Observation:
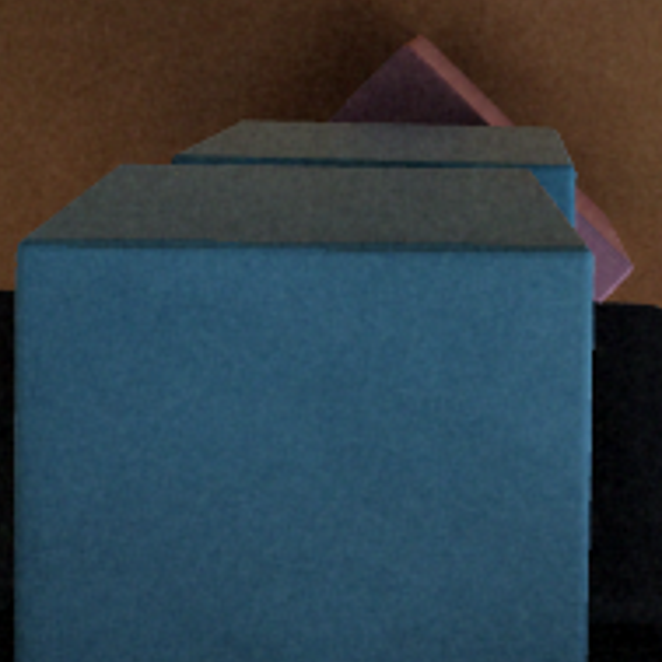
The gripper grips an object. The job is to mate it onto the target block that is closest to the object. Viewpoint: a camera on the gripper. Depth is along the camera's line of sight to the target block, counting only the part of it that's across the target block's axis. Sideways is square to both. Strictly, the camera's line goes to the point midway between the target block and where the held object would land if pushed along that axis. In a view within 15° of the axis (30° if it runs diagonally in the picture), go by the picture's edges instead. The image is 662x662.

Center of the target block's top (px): (367, 362)
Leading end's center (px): (322, 371)
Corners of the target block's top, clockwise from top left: (167, 153), (577, 162), (570, 575), (163, 556)
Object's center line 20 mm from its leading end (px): (309, 465)
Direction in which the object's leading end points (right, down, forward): [0.01, -0.04, 1.00]
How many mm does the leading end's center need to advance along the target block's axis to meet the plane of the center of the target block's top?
Hard to tell from nearly end-on: probably 0 to 5 mm. A look from the side would settle it.
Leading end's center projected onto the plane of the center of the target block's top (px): (326, 362)
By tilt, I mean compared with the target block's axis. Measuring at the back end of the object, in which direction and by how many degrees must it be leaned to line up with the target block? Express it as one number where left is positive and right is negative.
+4°
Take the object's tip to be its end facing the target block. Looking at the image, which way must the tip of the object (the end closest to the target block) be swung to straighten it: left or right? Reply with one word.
right
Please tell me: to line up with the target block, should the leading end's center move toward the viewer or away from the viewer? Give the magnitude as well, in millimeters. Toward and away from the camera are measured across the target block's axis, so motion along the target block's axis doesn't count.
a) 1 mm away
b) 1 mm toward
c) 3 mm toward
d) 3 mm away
b
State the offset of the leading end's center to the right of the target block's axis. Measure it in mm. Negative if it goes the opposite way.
-3
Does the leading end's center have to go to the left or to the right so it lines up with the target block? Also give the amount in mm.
Right, 3 mm
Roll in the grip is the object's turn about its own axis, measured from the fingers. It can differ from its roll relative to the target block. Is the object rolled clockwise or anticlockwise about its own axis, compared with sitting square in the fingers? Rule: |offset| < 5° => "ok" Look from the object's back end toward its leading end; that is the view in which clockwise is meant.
ok
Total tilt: 5°
